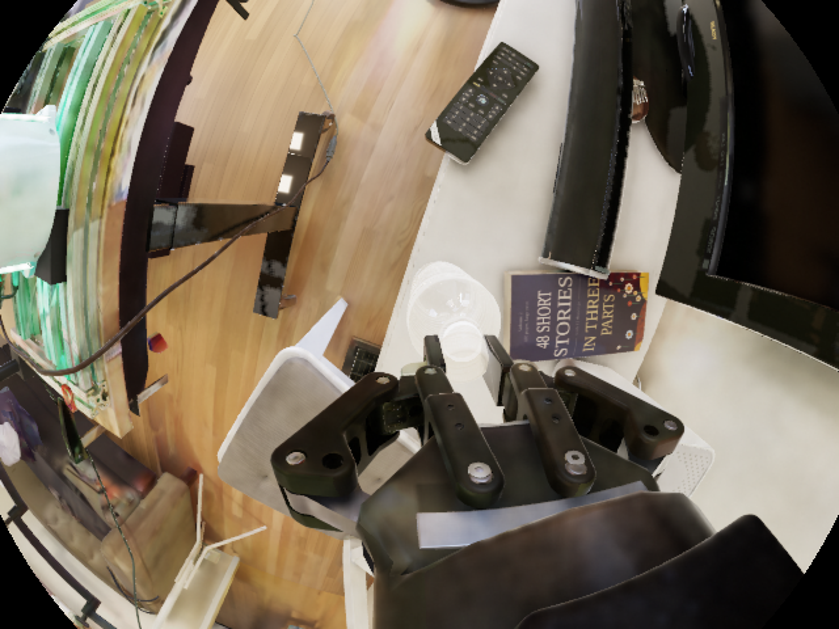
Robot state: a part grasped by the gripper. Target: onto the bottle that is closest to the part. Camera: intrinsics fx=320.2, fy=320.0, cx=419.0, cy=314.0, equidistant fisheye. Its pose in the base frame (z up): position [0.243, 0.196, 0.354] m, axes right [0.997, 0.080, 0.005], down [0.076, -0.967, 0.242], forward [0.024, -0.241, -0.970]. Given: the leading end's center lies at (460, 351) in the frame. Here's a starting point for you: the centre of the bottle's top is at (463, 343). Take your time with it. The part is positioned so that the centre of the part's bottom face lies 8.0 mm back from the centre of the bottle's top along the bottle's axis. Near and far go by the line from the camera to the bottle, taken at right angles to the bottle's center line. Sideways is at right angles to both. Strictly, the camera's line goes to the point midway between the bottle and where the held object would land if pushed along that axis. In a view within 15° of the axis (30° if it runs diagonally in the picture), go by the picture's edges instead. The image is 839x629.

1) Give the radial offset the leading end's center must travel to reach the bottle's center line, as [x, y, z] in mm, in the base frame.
[2.4, 1.4, 0.0]
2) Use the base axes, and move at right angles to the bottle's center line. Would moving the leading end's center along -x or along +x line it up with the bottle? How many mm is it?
2.4 mm +x
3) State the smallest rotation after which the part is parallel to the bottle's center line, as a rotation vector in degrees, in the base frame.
[-24, -5, 0]
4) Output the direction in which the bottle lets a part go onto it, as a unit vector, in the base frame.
[0.00, 0.00, -1.00]
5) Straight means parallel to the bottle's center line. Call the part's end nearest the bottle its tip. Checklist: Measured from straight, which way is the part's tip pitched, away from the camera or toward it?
The tip is pitched 24° toward the camera.
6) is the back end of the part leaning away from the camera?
yes
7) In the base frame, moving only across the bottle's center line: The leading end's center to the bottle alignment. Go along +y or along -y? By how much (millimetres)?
1.4 mm +y
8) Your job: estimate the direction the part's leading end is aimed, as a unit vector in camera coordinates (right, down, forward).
[-0.05, -0.62, 0.78]
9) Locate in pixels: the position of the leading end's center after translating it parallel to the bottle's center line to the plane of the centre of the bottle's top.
(458, 346)
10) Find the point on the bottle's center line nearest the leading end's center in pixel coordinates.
(465, 349)
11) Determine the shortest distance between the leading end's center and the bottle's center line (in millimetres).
2.8
